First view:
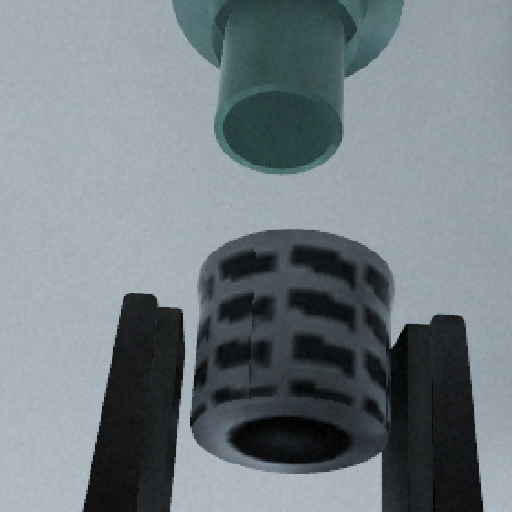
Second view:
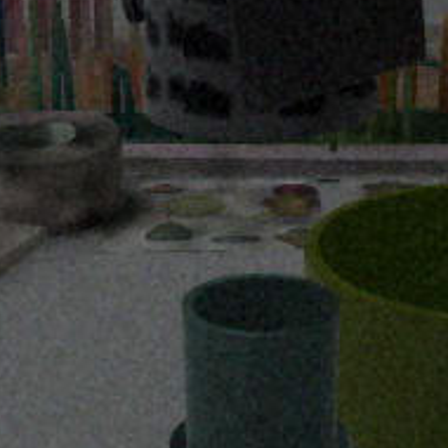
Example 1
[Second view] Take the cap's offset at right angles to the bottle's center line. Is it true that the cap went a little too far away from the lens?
No
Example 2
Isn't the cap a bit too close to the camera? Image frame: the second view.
Yes
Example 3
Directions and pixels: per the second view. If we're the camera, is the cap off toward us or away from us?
toward us
